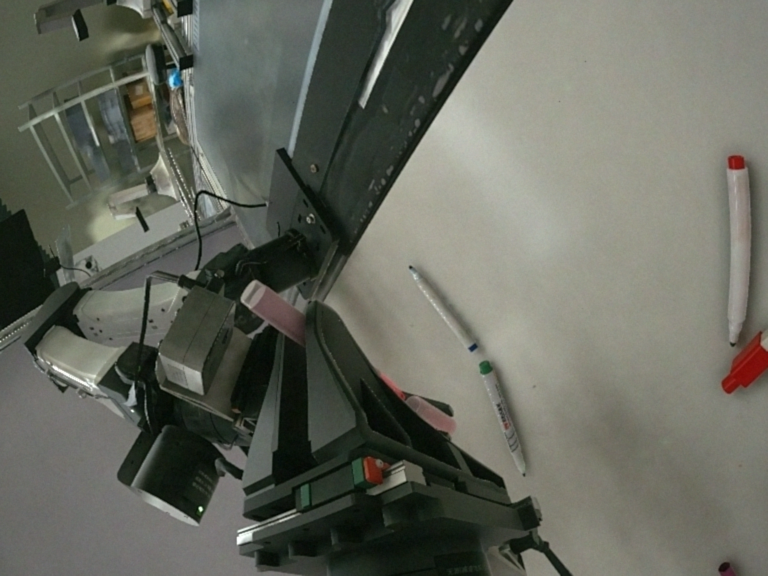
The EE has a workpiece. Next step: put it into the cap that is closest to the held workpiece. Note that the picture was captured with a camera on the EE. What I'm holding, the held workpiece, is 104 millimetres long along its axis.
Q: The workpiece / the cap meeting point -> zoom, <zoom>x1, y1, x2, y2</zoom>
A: <zoom>370, 370, 470, 470</zoom>
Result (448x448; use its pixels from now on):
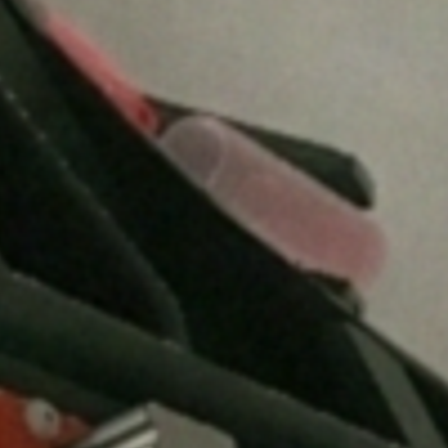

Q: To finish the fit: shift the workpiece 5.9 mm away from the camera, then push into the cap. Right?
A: Yes. It's already straight, so go ahead.

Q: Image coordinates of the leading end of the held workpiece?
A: [151, 130]

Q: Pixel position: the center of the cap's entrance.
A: [188, 157]

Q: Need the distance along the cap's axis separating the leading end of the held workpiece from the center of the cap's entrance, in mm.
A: 14.1 mm

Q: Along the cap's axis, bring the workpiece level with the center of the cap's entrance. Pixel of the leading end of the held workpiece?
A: [217, 173]
